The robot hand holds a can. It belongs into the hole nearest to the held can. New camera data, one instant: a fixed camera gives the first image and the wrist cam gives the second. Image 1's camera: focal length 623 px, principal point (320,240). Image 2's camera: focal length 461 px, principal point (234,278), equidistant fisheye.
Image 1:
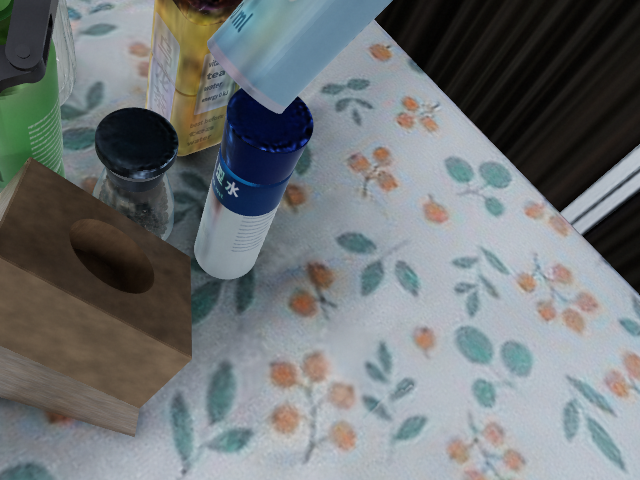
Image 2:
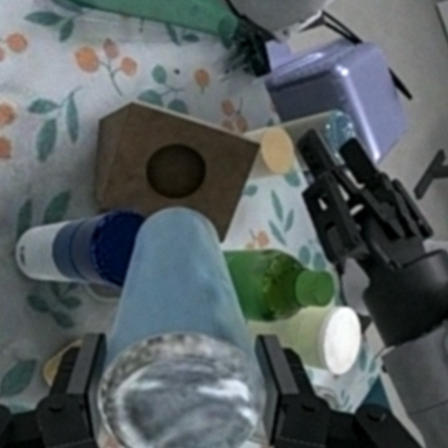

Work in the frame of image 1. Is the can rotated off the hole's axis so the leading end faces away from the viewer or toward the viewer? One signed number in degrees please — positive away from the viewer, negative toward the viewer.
0
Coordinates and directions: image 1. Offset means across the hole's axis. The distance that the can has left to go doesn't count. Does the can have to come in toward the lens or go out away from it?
in
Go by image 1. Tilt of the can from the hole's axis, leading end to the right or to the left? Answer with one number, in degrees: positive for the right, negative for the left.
0
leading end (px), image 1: (245,77)
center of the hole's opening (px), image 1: (113,255)
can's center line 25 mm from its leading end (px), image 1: (279,40)
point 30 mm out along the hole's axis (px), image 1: (147,218)
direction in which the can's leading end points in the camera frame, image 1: [-0.70, 0.65, 0.29]
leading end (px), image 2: (177,247)
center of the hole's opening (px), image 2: (175,175)
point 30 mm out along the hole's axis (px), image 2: (176,182)
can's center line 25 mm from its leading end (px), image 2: (177,263)
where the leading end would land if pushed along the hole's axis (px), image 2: (175,198)
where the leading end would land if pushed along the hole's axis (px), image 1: (107,230)
